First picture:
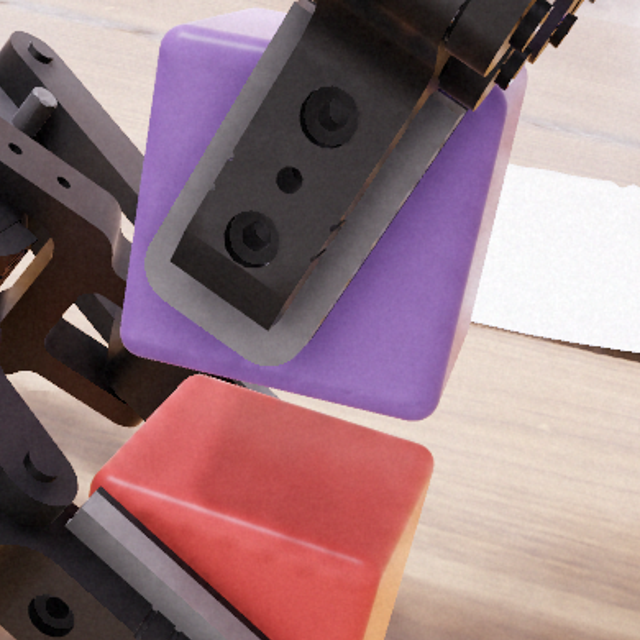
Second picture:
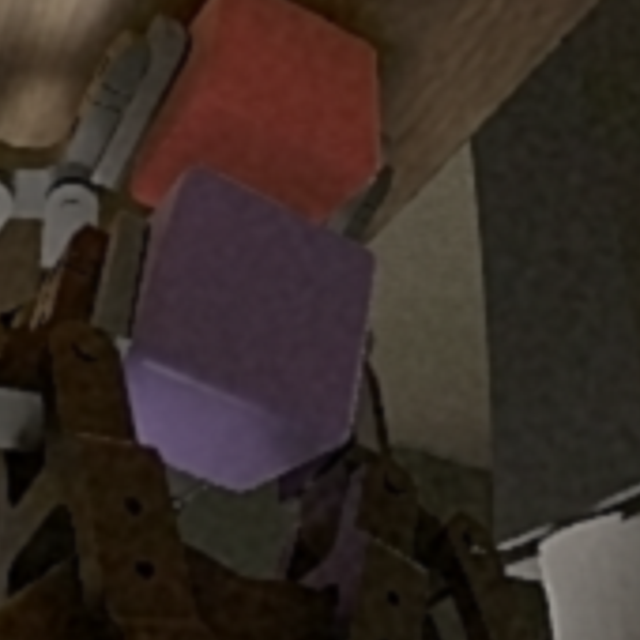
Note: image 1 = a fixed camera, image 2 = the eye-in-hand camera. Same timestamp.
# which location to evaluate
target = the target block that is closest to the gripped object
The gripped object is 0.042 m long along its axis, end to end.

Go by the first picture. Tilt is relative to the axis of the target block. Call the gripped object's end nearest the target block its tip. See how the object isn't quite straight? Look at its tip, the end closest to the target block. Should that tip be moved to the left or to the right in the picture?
Left

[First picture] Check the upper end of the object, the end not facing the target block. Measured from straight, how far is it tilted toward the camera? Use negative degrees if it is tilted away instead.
-6°

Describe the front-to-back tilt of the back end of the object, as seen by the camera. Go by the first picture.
Leaning away from the camera

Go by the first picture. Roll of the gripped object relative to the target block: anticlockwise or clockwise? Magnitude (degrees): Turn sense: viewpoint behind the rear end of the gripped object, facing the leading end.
anticlockwise, 3°

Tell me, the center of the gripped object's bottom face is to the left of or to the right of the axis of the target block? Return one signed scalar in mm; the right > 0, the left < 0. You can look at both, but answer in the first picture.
0

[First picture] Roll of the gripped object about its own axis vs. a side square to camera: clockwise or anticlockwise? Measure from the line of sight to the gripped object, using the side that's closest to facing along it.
clockwise
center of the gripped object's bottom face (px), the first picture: (301, 350)
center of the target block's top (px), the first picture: (275, 457)
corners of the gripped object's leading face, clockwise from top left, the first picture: (115, 356), (200, 284), (462, 344), (426, 431)
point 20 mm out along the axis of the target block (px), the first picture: (304, 331)
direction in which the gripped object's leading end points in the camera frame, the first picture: [-0.15, 0.91, 0.39]
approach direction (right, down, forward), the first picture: [-0.17, 0.85, 0.49]
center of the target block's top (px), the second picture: (249, 187)
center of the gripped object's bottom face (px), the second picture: (242, 252)
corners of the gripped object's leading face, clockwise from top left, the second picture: (195, 155), (381, 249), (279, 328), (119, 254)
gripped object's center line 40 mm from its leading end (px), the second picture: (197, 427)
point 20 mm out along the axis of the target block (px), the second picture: (241, 263)
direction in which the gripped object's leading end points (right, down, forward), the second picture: [0.24, -0.82, 0.51]
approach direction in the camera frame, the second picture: [0.12, -0.84, 0.53]
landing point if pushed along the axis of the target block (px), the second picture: (249, 187)
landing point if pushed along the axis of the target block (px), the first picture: (276, 457)
